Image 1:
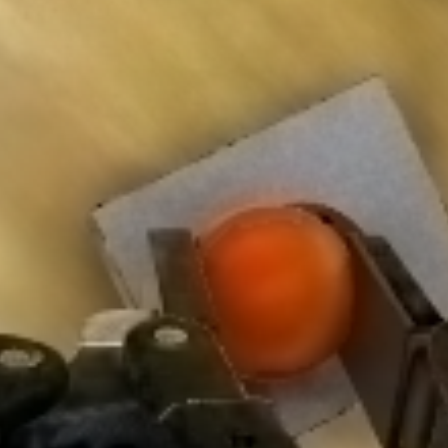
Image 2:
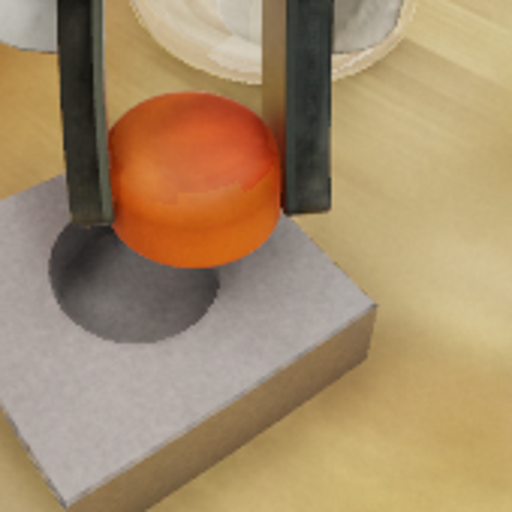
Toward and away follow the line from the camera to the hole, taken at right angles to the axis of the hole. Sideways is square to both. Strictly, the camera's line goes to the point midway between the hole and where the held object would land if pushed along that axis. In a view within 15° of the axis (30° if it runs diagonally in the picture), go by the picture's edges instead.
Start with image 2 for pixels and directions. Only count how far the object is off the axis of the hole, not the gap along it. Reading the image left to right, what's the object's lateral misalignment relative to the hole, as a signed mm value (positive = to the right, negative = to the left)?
+11.5 mm
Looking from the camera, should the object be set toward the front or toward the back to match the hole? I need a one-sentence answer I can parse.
It should be set toward the front.
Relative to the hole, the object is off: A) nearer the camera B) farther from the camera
B
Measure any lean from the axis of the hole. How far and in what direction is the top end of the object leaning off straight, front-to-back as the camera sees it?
6.4° away from the camera
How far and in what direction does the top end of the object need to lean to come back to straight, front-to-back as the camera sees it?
6.4° toward the camera
